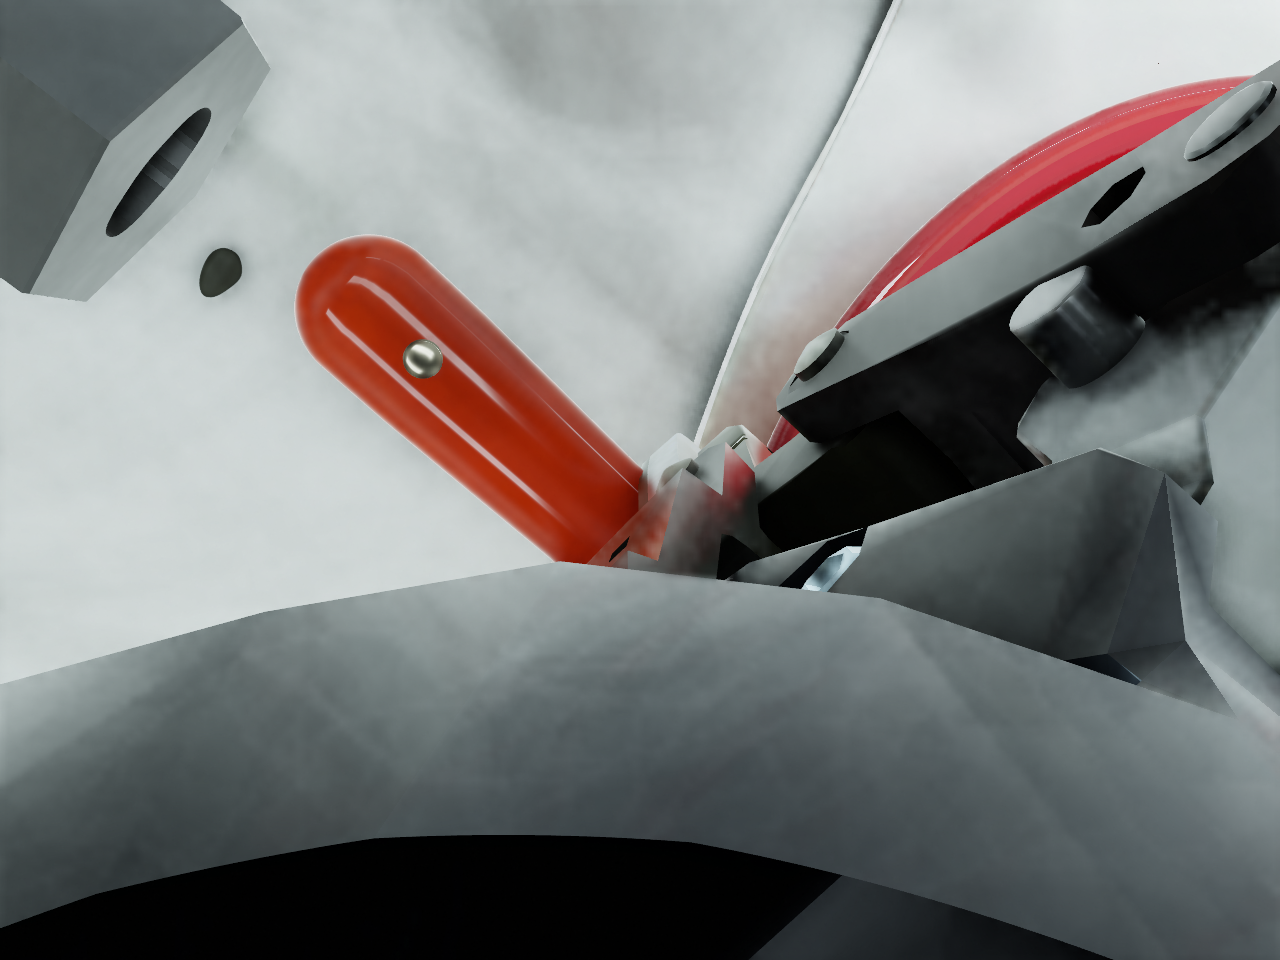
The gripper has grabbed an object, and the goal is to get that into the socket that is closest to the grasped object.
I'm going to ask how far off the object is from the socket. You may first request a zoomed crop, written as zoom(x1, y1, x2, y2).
zoom(0, 0, 790, 790)
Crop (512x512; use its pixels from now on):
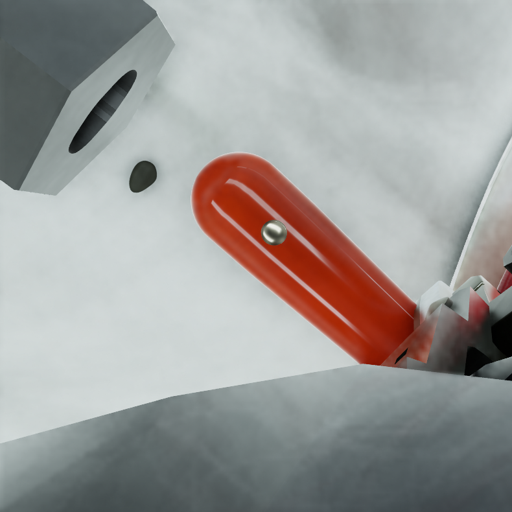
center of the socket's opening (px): (103, 111)
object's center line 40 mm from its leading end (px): (365, 313)
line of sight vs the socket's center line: 76°
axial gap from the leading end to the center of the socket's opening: 19.4 mm
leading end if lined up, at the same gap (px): (193, 181)
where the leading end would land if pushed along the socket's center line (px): (111, 96)
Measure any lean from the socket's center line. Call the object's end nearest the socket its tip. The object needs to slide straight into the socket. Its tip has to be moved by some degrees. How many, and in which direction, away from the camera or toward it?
6 degrees, away from the camera.
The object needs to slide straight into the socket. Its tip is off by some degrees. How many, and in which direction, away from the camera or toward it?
6 degrees, toward the camera.
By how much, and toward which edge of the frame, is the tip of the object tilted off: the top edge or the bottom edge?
4° toward the top edge
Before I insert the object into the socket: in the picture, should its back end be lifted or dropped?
Lifted
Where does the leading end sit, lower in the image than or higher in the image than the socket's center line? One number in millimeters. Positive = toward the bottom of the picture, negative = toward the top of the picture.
-3.1
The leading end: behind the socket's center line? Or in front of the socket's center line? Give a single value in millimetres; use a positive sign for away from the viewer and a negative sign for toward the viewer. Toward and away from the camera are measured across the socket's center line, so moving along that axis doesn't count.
-2.0
